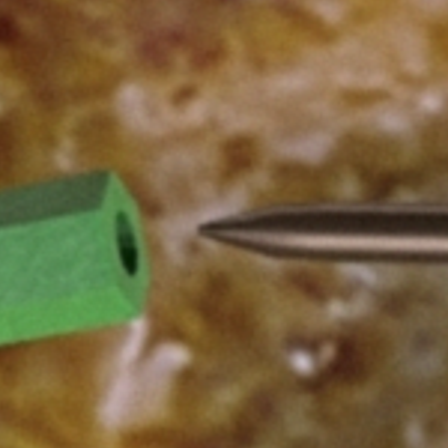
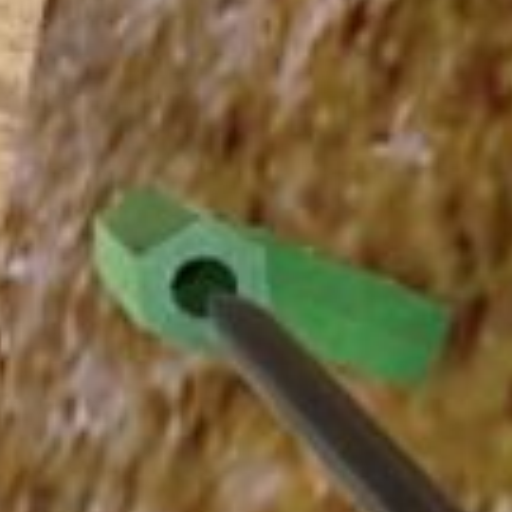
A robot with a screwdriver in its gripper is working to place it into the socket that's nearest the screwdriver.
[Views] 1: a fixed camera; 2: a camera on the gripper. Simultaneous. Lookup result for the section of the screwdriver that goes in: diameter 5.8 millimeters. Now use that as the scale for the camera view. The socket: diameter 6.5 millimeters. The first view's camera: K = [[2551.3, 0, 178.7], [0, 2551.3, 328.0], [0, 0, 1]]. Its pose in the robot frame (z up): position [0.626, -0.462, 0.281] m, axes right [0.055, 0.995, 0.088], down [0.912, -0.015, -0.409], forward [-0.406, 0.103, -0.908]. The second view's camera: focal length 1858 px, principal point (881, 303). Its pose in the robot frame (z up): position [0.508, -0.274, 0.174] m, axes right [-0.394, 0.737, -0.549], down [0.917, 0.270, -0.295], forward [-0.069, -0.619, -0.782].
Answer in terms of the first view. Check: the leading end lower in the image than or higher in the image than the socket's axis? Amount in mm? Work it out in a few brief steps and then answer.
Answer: Leading end at (198, 230), socket at (126, 243)
Gap along the axis ≈ 7.1 mm
Pushed straight in, it lands at (126, 244)
Its miss has a component of 0.7 px toward the bottom of the picture
Scale that way ≈ 10.58 px/mm
Offset = 0.7 / 10.58 = 0.1 mm
Final answer: lower, 0.1 mm
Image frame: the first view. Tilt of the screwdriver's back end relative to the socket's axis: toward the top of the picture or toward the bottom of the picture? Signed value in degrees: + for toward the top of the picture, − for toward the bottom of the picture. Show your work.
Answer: Leading end at (198, 230)
10 mm back along its center line: (304, 232)
If it were straight, that would be at (301, 210)
The difference has a component of 21.9 px toward the bottom of the picture
At about 10.74 px/mm, that's 21.9 / 10.74 = 2.0 mm
Its back end leans asin(2.0 / 10) = 12° that way, so its leading end points toward the top of the picture
Final answer: -12
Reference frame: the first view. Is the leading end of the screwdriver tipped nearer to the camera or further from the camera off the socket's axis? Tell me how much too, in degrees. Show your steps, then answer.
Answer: If it were straight, the screwdriver would be seen about 76° from end-on
It's seen about 83° from end-on
Its back end leans 83 - 76 = 7° further from the camera, so its leading end points nearer to the camera
Final answer: nearer, 7°
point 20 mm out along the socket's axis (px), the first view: (330, 204)
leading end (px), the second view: (215, 297)
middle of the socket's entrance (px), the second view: (204, 287)
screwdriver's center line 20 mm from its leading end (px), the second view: (280, 368)
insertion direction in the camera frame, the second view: [-0.46, -0.13, 0.88]
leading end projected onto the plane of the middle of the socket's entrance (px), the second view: (204, 288)
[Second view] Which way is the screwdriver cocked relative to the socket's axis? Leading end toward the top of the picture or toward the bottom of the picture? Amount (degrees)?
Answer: up, 12°
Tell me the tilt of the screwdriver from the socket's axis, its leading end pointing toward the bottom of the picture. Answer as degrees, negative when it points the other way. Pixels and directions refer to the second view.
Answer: -12
